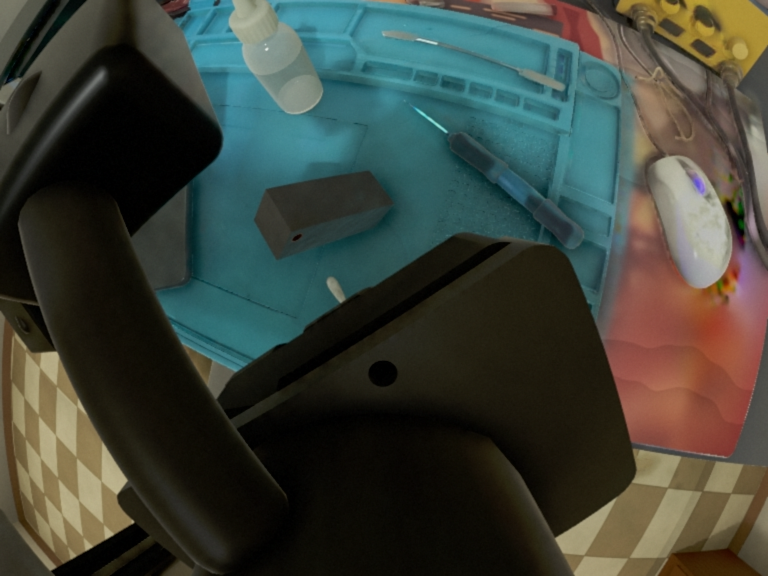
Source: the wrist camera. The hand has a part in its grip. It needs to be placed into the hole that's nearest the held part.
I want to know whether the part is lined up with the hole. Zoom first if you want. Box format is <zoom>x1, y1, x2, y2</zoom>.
<zoom>280, 220, 380, 320</zoom>
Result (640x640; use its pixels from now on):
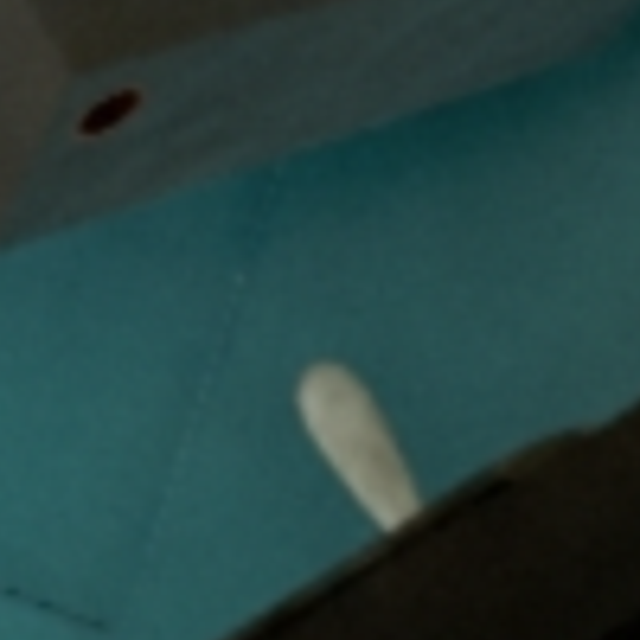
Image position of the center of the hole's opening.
[109, 112]
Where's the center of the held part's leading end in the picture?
[312, 367]
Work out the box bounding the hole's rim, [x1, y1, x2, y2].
[77, 88, 142, 135]
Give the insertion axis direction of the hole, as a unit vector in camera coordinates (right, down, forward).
[-0.55, -0.82, 0.14]
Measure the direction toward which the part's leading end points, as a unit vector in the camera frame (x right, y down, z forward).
[-0.53, -0.84, 0.15]
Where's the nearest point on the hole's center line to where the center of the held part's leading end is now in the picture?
[278, 382]
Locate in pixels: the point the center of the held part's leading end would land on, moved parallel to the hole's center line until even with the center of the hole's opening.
[144, 100]
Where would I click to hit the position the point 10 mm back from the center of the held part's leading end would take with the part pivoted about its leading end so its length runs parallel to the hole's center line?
[387, 484]
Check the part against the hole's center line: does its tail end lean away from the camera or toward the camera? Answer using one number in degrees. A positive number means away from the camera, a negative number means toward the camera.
0
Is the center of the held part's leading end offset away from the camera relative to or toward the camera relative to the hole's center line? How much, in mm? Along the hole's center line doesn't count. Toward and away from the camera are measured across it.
away, 1.6 mm
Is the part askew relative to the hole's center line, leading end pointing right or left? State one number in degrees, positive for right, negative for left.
2
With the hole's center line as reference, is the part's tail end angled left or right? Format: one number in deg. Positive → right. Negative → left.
-2
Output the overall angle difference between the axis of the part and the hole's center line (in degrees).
2°
